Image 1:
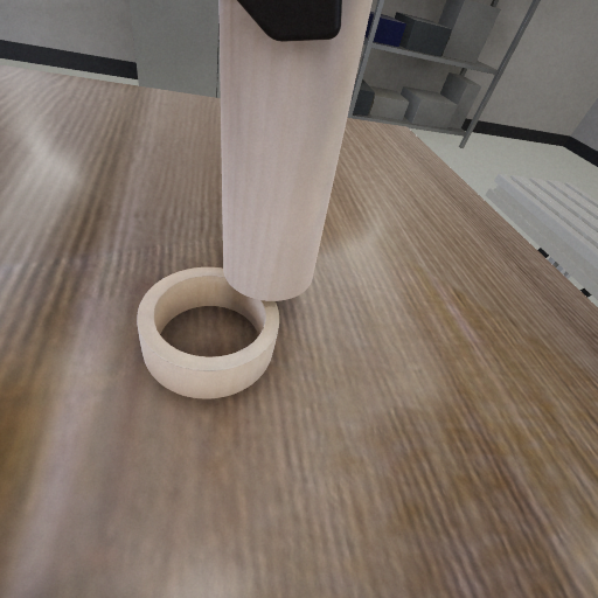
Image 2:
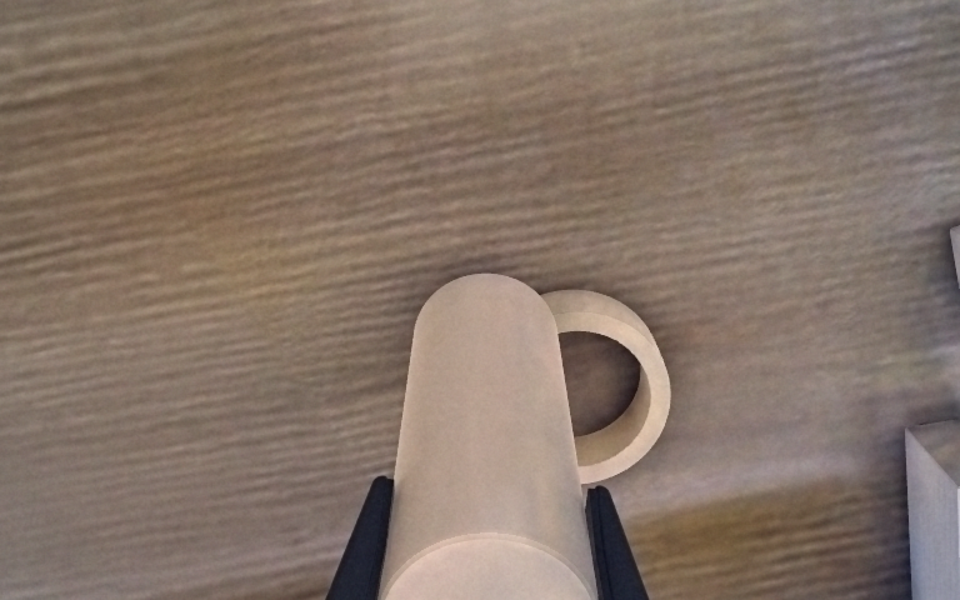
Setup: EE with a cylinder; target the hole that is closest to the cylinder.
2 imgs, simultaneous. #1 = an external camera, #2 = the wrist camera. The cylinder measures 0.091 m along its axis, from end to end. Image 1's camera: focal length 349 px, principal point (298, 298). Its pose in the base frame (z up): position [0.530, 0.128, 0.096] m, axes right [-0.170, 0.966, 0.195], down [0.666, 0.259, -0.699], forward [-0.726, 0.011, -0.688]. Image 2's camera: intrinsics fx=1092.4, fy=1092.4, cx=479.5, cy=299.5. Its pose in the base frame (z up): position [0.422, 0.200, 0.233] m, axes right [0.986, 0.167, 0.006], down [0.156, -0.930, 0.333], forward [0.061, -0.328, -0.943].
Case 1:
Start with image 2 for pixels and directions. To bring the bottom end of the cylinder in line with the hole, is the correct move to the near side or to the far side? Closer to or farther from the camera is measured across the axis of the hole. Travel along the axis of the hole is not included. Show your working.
Image 2: leading end at (485, 340), hole at (575, 401)
Image 1: leading end at (268, 269), hole at (211, 311)
Let g be the gap along the axis, d the offset away from image 2's camera, and s the offset to the right in image 2
s ≈ -17.4 mm
In image 2 it looks -16.2 mm out along the axis: 0.43 g + 0.9 d + 0.08 s = -16.2
In image 1 it looks 14.8 mm out along the axis: 0.67 g + 0.02 d - 0.74 s = 14.8
Solving: g = 3.4 mm, d = -18.1 mm
So: Far side
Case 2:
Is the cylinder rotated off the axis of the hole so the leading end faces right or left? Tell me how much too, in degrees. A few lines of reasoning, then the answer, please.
Leading end at (485, 340)
50 mm back along its center line: (487, 465)
If it were straight, that would be at (489, 450)
The difference has a component of 3.8 px left
At about 5.95 px/mm, that's 3.8 / 5.95 = 0.6 mm
Its rear end leans asin(0.6 / 50) = 1° that way, so its leading end points right
So: Right, 1°
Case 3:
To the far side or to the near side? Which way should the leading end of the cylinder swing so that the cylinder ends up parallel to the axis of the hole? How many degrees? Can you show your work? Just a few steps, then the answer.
Leading end at (485, 340)
50 mm back along its center line: (487, 465)
If it were straight, that would be at (489, 450)
The difference has a component of 15.5 px to the far side
At about 5.34 px/mm, that's 15.5 / 5.34 = 2.9 mm
Its rear end leans asin(2.9 / 50) = 3° that way, so its leading end points to the near side
So: Far side, 3°
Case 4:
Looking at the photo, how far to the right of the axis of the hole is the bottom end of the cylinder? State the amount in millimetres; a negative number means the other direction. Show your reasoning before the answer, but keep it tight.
Leading end at (485, 340), hole at (575, 401)
Gap along the axis ≈ 3.3 mm
Pushed straight in, it lands at (485, 334)
Its miss has a component of 80.7 px left
Scale that way ≈ 4.64 px/mm
Offset = 80.7 / 4.64 = 17.4 mm
So: -17.4
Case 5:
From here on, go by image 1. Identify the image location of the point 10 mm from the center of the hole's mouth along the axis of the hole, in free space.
(212, 287)
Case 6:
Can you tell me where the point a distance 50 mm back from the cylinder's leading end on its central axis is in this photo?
(284, 111)
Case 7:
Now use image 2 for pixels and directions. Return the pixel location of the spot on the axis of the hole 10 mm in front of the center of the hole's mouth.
(579, 421)
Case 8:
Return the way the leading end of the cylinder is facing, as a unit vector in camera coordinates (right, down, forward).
[0.00, -0.39, 0.92]
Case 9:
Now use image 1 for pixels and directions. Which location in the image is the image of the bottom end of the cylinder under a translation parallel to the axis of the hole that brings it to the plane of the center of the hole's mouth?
(267, 276)
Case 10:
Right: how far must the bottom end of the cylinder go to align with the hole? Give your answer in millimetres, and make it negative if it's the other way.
-16.4
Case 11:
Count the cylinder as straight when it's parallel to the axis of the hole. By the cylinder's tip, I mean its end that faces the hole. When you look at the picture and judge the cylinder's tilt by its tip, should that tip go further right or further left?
The tip should go further left.
